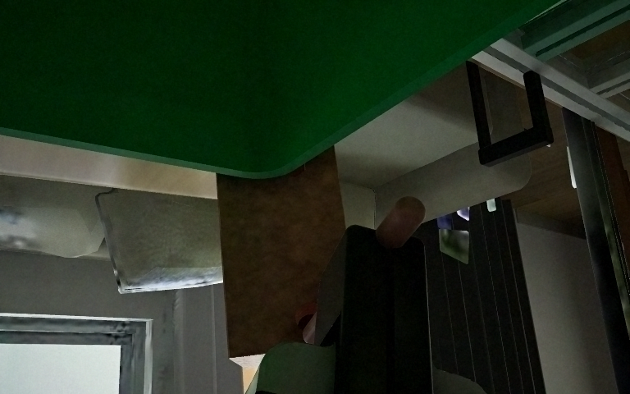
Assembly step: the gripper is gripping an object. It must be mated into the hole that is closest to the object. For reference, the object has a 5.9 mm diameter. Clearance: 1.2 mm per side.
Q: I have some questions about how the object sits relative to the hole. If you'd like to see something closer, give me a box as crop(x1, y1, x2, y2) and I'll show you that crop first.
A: crop(250, 240, 390, 380)
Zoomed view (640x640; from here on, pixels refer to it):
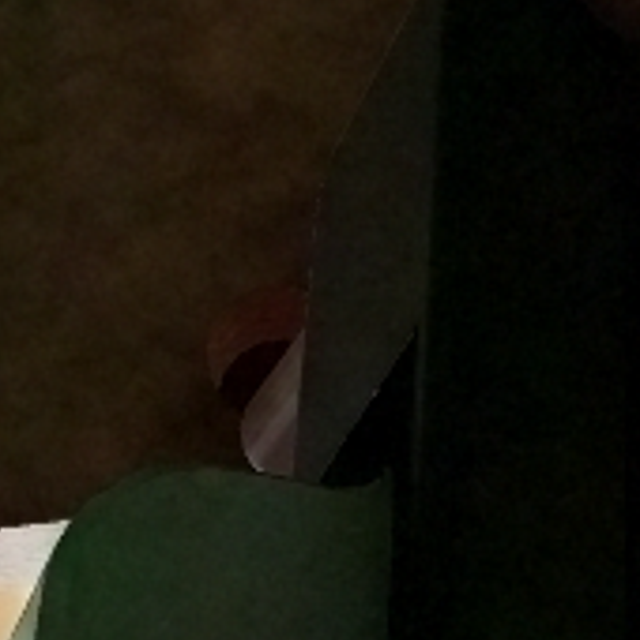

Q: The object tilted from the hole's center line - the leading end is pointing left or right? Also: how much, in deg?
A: 16° left

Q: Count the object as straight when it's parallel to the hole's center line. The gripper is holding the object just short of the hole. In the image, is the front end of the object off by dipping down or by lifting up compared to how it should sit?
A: down

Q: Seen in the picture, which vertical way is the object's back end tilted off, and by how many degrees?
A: Up, 14°

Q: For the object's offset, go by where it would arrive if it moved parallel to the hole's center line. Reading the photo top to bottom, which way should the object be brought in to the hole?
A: Toward the top

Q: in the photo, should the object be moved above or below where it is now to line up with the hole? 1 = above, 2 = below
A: 1
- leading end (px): (282, 444)
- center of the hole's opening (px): (278, 354)
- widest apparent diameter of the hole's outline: 142 px
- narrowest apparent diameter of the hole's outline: 139 px
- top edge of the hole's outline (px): (278, 283)
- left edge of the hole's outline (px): (207, 354)
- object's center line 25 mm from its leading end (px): (419, 270)
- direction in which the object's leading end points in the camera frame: [-0.28, 0.54, 0.79]
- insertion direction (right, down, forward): [0.00, 0.34, 0.94]
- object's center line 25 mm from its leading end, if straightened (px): (281, 386)
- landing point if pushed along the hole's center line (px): (282, 447)
